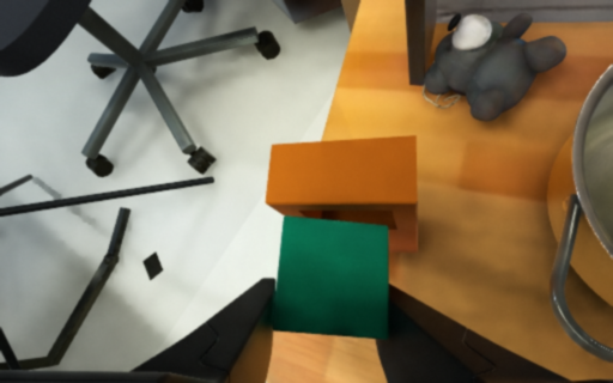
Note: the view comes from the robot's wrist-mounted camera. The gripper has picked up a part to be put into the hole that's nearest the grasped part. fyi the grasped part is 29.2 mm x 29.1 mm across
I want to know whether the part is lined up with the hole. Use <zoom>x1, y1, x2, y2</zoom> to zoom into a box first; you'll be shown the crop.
<zoom>60, 40, 400, 380</zoom>
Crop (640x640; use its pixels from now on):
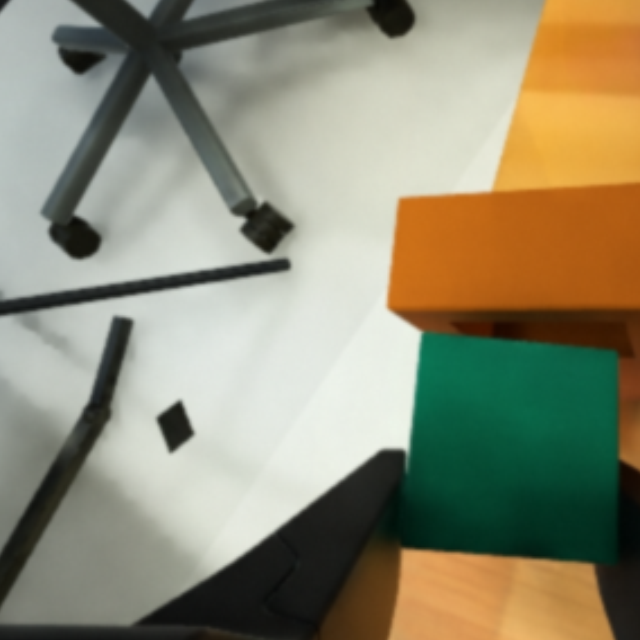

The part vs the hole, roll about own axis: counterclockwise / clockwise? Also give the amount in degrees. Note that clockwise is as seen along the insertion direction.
Clockwise, 22°

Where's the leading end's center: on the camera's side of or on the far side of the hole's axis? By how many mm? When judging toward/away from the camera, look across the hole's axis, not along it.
Camera's side, 15.9 mm

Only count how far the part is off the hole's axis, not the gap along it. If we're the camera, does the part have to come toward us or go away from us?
away from us

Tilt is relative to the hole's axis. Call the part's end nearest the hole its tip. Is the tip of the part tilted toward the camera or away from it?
away

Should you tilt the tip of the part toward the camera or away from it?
toward

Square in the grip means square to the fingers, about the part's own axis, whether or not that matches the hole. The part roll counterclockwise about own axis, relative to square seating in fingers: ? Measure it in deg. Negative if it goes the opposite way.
-2

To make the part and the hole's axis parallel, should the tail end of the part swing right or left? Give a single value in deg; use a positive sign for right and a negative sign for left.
0
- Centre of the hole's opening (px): (548, 341)
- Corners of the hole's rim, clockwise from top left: (447, 321), (625, 321), (635, 357), (491, 355)
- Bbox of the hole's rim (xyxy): [447, 321, 635, 357]
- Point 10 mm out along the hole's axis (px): (546, 393)
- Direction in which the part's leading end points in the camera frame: [0.08, -0.94, 0.33]

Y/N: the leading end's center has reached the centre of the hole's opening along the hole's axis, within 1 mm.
No
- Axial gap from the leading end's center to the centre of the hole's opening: 7.3 mm
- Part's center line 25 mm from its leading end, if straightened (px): (497, 520)
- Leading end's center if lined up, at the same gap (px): (546, 379)
